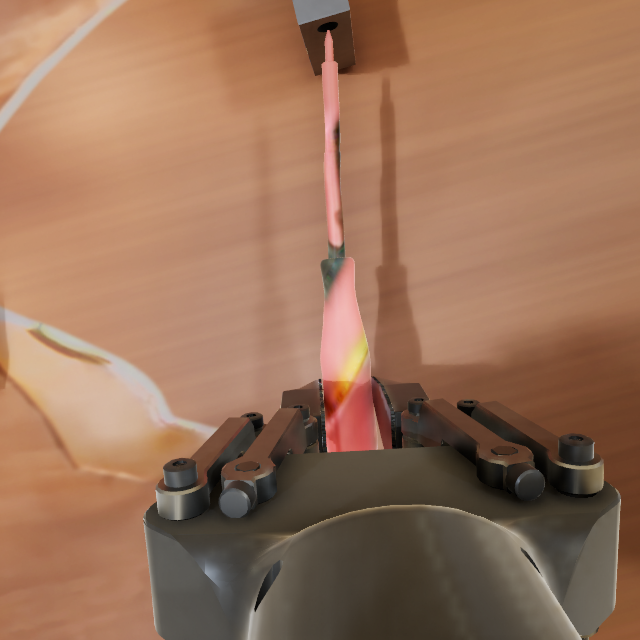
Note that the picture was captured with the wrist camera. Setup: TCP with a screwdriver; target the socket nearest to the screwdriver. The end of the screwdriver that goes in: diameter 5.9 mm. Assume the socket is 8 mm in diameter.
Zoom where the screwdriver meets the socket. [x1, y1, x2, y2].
[280, 10, 390, 120]
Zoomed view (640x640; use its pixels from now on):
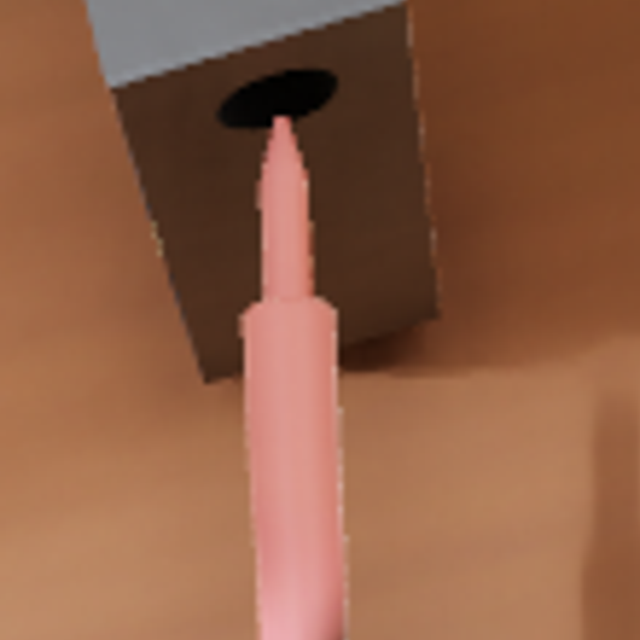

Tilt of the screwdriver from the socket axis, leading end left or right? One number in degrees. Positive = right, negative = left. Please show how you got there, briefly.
Leading end at (280, 118)
20 mm back along its center line: (300, 444)
If it were straight, that would be at (355, 435)
The difference has a component of 56.0 px left
At about 16.06 px/mm, that's 56.0 / 16.06 = 3.5 mm
Its back end leans asin(3.5 / 20) = 10° that way, so its leading end points right
Final answer: +10

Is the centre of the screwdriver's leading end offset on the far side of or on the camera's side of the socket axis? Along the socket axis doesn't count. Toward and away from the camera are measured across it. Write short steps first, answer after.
Leading end at (280, 118), socket at (277, 99)
Gap along the axis ≈ 2.6 mm
Pushed straight in, it lands at (271, 77)
Its miss has a component of 23.4 px towards the camera
Scale that way ≈ 6.64 px/mm
Offset = 23.4 / 6.64 = 3.5 mm
Final answer: Camera's side

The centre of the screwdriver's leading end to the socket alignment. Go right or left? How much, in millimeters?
0.1 mm right
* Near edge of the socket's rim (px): (271, 73)
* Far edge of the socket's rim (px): (283, 124)
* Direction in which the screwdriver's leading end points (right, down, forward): [-0.06, -1.00, -0.06]
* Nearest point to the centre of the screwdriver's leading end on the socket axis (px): (287, 139)
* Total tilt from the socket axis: 10 degrees
